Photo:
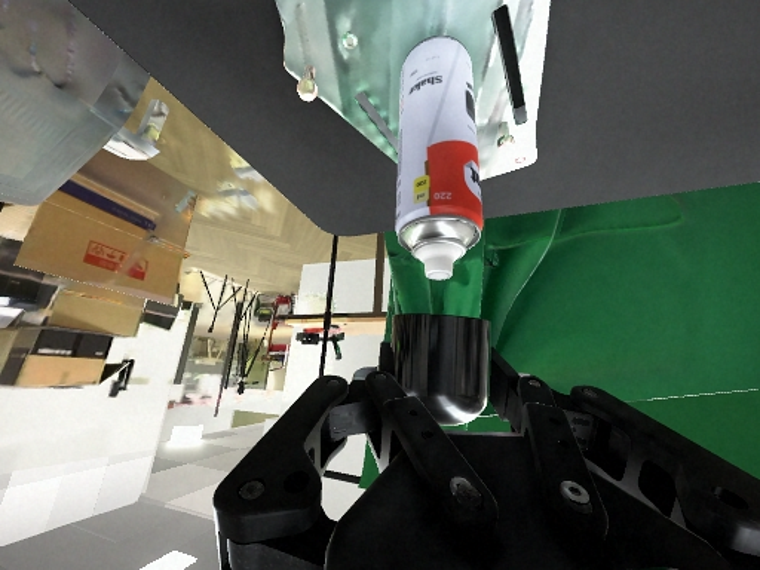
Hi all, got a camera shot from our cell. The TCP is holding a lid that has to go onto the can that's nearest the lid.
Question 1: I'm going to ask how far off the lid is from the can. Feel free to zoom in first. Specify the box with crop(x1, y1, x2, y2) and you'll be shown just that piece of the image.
crop(360, 240, 550, 430)
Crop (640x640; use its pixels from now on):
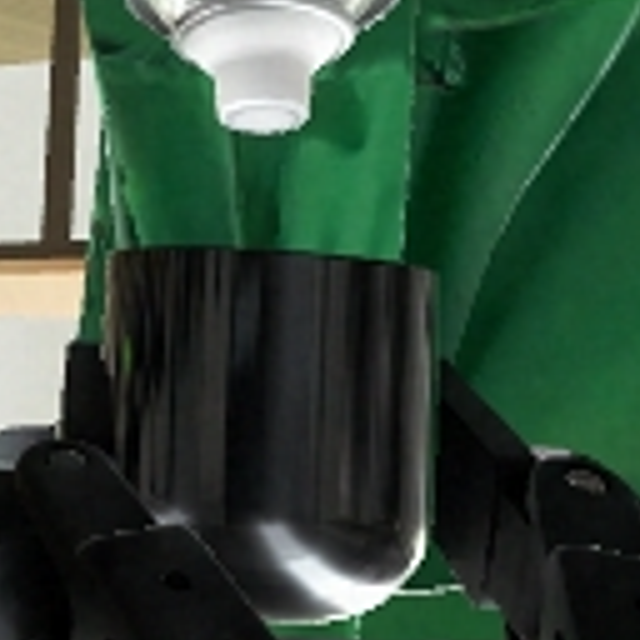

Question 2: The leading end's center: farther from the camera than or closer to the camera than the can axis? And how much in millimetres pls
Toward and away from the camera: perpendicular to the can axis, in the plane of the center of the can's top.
Can't tell exactly from this view: somewhere between 5.0 mm closer and 6.0 mm farther. I'd look again from closer, or from another side.

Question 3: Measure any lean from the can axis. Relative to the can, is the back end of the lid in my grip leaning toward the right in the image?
No

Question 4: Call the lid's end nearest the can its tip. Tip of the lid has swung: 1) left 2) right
2

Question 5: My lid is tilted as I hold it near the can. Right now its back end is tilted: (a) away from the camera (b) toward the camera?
a

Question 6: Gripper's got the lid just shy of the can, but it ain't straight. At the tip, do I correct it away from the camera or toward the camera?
Away

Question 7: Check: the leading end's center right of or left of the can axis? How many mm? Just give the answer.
Right, 0.3 mm

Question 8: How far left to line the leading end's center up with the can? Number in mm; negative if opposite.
0.3

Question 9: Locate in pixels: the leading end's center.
(267, 265)

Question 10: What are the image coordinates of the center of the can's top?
(263, 120)

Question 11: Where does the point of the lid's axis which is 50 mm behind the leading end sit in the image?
(255, 585)

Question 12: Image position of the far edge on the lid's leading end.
(268, 277)

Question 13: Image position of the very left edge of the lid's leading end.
(109, 255)

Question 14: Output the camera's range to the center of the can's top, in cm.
17.0 cm

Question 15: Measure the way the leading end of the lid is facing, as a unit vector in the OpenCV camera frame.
[0.08, -0.98, 0.19]

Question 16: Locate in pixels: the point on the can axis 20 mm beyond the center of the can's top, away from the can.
(265, 231)

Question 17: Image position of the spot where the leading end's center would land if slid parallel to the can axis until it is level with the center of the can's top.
(265, 120)
